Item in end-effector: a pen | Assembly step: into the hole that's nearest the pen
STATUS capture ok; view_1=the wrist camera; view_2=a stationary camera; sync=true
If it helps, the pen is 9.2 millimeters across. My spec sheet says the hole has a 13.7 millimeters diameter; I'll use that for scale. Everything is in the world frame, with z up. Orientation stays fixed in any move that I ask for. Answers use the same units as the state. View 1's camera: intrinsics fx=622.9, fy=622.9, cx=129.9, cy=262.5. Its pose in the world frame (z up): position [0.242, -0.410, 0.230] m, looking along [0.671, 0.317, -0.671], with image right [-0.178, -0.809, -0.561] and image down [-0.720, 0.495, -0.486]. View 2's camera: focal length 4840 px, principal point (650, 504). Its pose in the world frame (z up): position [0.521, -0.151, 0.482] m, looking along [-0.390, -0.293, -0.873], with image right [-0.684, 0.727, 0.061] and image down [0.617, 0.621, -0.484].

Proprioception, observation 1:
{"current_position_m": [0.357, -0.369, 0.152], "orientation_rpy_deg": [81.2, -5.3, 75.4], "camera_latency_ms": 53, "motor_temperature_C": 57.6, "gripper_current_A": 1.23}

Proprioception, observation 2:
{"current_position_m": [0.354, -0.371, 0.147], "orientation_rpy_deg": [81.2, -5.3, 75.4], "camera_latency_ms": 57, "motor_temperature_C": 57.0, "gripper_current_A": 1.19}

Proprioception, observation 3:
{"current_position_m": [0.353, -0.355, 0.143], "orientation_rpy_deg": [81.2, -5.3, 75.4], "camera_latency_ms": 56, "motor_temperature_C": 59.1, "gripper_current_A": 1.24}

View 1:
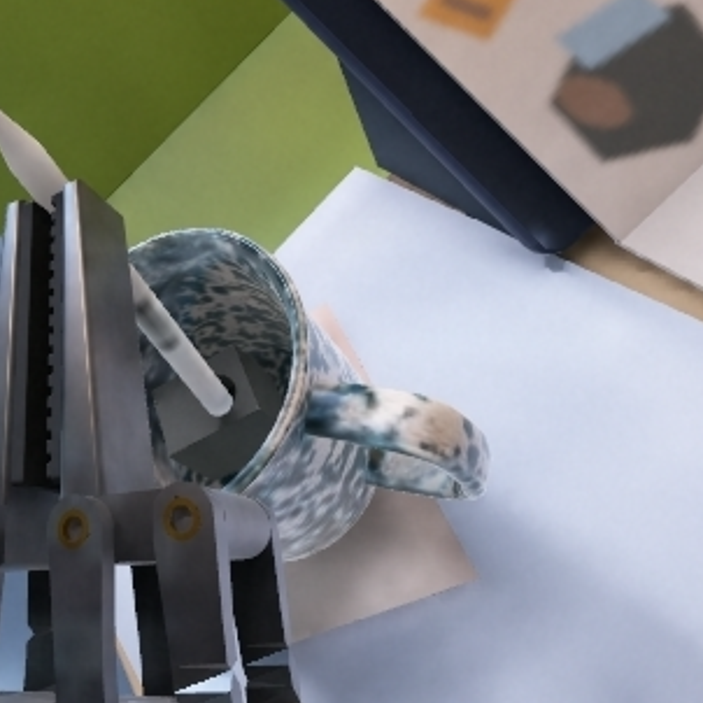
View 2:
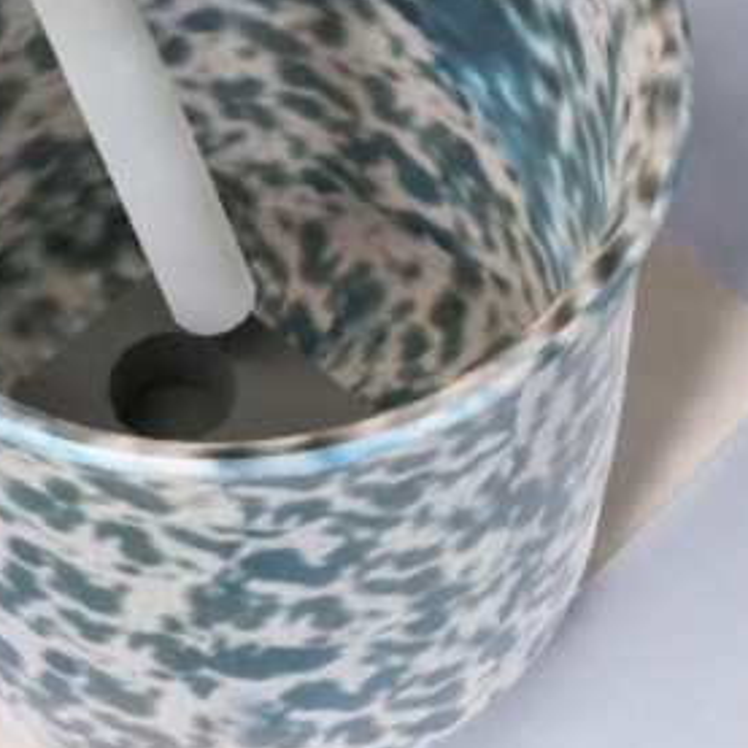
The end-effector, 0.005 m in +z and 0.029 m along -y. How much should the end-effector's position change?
[0.000, -0.029, 0.005]
